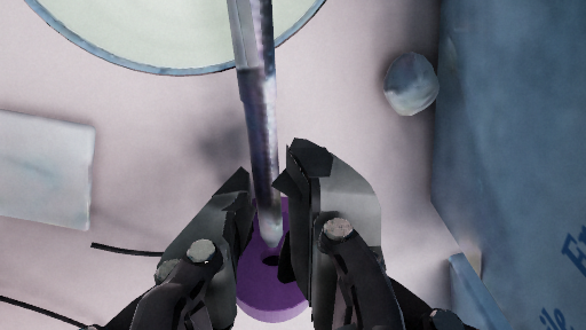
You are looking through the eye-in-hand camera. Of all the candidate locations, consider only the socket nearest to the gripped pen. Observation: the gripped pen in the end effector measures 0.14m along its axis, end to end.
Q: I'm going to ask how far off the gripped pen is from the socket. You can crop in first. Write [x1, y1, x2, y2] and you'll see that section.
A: [200, 170, 320, 290]
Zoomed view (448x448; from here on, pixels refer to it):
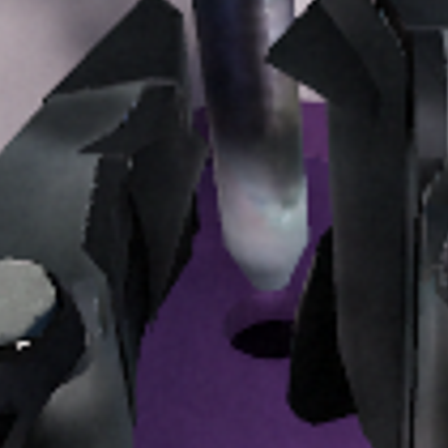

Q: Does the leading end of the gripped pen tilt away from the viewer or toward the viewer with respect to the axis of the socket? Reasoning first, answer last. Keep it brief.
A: If it were straight, the gripped pen would be seen about 21° from end-on
It's seen about 34° from end-on
Its rear end leans 34 - 21 = 13° away from the viewer, so its leading end points toward the viewer
Answer: toward

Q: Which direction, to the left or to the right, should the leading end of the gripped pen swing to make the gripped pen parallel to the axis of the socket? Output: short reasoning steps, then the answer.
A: Leading end at [270, 282]
30 mm back along its center line: [255, 136]
If it were straight, that would be at [269, 187]
The difference has a component of 13.1 px to the left
At about 8.65 px/mm, that's 13.1 / 8.65 = 1.5 mm
Its rear end leans asin(1.5 / 30) = 3° that way, so its leading end points to the right
Answer: left
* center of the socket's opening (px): [274, 324]
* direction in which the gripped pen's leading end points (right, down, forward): [0.02, 0.73, 0.68]
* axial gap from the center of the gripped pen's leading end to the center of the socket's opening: 14.8 mm
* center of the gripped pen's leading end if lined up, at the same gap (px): [274, 286]
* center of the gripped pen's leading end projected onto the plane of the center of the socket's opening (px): [271, 320]
